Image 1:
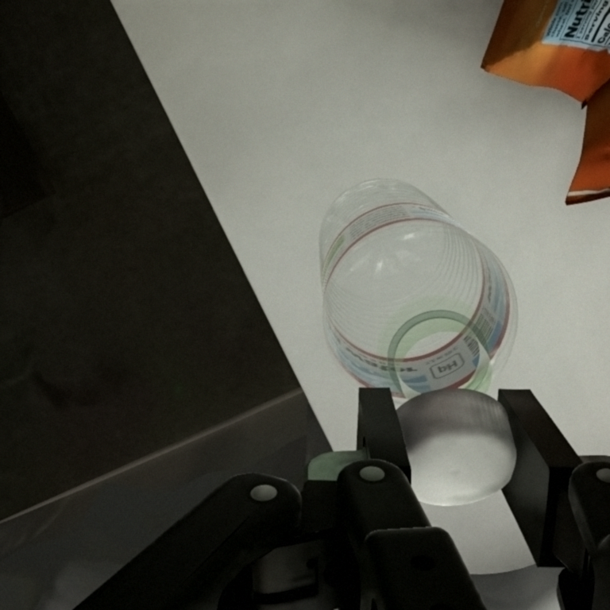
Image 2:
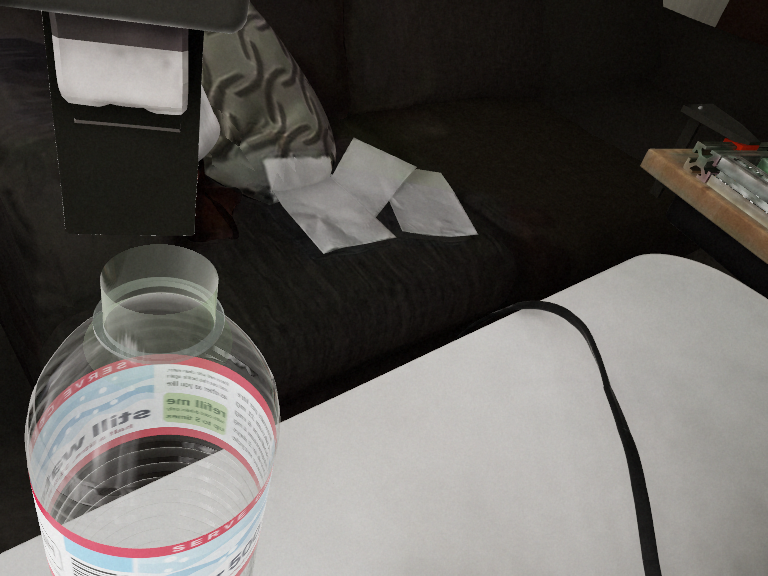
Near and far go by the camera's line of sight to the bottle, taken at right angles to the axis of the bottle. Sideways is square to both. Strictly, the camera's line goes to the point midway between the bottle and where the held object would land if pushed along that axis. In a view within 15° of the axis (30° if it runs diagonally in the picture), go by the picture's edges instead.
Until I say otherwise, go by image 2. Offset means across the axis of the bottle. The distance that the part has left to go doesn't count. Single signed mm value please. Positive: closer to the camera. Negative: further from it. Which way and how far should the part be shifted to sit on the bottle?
5

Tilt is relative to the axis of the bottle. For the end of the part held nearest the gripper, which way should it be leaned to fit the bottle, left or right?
right

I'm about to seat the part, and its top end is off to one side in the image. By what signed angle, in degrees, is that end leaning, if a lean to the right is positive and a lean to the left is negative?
-24°

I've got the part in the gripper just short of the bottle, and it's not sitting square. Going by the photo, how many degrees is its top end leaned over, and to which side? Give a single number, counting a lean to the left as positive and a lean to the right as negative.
24°

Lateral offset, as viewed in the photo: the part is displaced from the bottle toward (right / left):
Left

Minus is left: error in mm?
-1 mm
